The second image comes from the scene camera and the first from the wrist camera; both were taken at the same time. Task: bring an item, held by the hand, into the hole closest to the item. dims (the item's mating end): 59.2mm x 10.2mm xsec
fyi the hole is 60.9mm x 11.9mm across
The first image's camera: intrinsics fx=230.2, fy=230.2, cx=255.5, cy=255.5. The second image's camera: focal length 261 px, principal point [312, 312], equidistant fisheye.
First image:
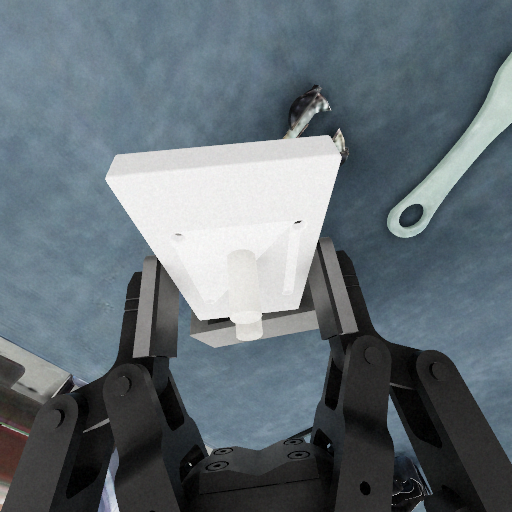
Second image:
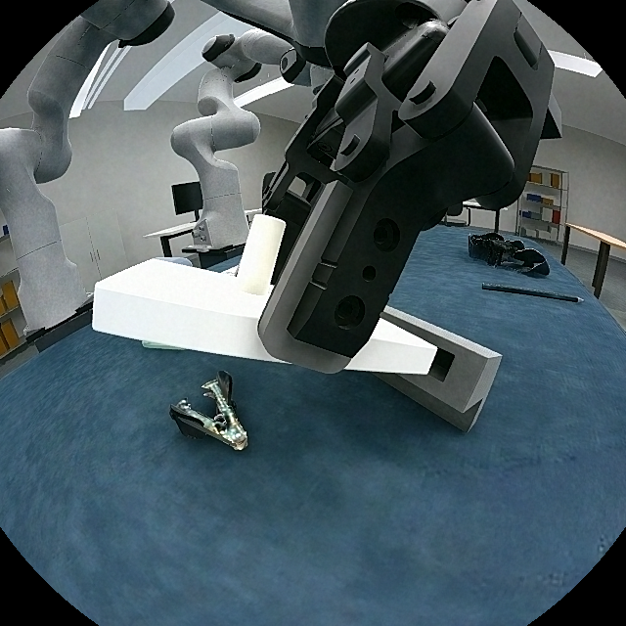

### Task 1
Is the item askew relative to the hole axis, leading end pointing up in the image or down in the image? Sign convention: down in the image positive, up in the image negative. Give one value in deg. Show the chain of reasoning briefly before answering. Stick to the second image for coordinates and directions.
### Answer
Leading end at [384, 333]
50 mm back along its center line: [272, 311]
If it were straight, that would be at [287, 322]
The difference has a component of 10.9 px up in the image
At about 3.17 px/mm, that's 10.9 / 3.17 = 3.4 mm
Its rear end leans asin(3.4 / 50) = 4° that way, so its leading end points down in the image
Answer: 4

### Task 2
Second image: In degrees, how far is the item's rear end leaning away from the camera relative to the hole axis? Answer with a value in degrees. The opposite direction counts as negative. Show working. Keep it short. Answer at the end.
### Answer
Leading end at [384, 333]
50 mm back along its center line: [272, 311]
If it were straight, that would be at [287, 322]
The difference has a component of 20.1 px away from the camera
At about 1.69 px/mm, that's 20.1 / 1.69 = 11.9 mm
Its rear end leans asin(11.9 / 50) = 14° that way, so its leading end points toward the camera
Answer: 14

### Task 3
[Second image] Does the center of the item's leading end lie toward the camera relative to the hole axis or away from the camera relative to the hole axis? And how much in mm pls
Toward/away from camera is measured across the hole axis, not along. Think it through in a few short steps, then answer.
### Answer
The second image: leading end at [384, 333], hole at [392, 339]
The first image: leading end at [248, 306], hole at [251, 306]
Let g be the gap along the axis, d the offset away from the second image's camera, and s the offset downward in the second image
s ≈ -2.7 mm
In the second image it looks 3.3 mm out along the axis: 0.54 g + 0.84 d + 0.02 s = 3.3
In the first image it looks -1.4 mm across the axis (right is positive): 0.97 d + 0.24 s = -1.4
Solving: g = 7.4 mm, d = -0.8 mm
Answer: 0.8 mm toward

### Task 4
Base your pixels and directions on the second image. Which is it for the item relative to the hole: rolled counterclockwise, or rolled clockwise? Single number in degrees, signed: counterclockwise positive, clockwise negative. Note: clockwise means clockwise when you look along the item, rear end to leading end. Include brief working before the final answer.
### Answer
Across its leading end, its midline runs from [380, 344] to [388, 321]
Matched to the hole, that would run from [380, 343] to [388, 321]
So it's rolled about 0°
Answer: 0
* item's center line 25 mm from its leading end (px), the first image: [245, 287]
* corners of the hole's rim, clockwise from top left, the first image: [208, 307], [296, 288], [300, 306], [207, 324]
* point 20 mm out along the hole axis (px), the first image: [241, 294]
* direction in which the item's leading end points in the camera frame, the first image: [0.04, 0.58, 0.81]
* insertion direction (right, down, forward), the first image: [0.28, 0.53, 0.80]
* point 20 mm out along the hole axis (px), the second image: [364, 337]
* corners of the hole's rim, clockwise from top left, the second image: [350, 306], [455, 355], [443, 382], [343, 327]
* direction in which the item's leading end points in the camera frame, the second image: [0.89, 0.18, 0.43]
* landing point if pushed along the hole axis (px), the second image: [394, 333]
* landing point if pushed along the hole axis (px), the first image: [252, 311]

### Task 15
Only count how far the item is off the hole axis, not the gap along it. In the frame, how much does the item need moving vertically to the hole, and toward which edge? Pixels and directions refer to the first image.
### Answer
2.8 mm, toward the top edge
